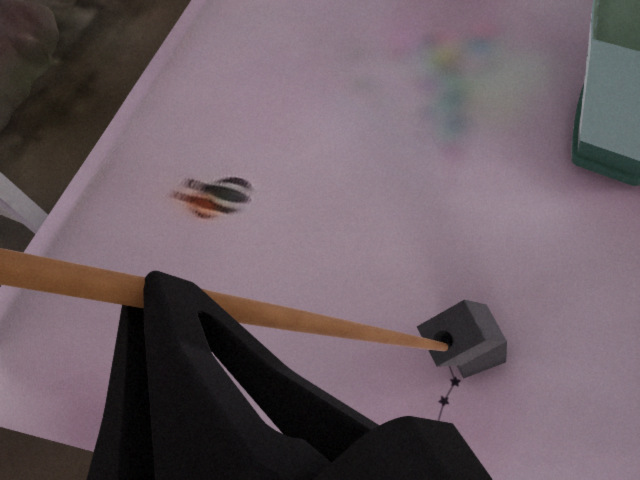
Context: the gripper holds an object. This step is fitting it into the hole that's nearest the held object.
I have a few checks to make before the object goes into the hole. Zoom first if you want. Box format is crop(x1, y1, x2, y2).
crop(400, 290, 500, 390)
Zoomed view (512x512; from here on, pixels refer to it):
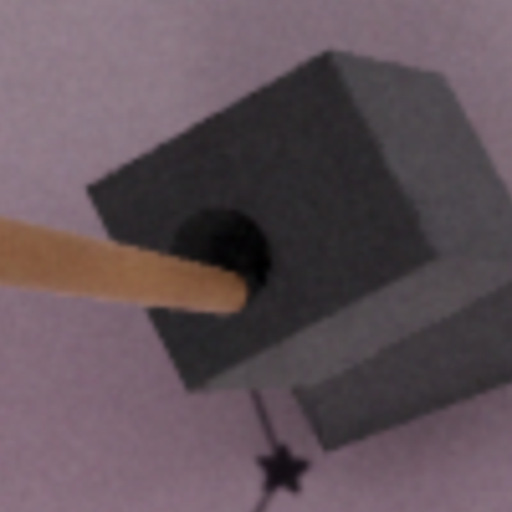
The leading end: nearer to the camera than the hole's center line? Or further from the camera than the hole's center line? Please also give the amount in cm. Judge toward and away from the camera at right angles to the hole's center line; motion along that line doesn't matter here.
0.56 cm nearer
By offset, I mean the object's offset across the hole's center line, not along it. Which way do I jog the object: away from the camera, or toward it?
away
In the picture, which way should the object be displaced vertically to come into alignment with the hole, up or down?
Up
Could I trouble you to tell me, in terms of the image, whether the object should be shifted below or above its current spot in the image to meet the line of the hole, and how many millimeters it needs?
Above, 3.2 mm
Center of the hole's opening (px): (219,259)
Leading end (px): (231,293)
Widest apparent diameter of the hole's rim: 107 px
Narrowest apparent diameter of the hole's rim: 99 px
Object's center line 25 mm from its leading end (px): (133,275)
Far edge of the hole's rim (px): (169,258)
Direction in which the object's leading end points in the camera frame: [0.51, 0.20, 0.84]
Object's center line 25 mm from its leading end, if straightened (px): (139,291)
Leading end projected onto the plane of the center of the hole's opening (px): (274,294)
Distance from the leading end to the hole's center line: 0.65 cm
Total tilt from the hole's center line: 3°
